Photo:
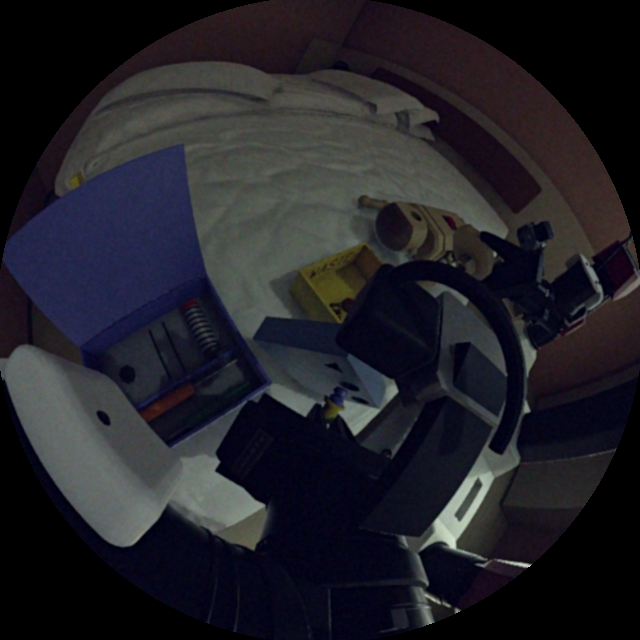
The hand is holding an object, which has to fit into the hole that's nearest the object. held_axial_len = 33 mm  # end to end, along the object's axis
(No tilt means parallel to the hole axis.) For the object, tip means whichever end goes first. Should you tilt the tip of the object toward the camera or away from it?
away
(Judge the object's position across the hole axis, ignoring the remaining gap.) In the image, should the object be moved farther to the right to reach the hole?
Yes
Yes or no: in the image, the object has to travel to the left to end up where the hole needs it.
No
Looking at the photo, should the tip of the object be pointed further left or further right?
It should be pointed further left.
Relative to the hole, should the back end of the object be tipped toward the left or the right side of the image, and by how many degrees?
Toward the right side, 9 degrees
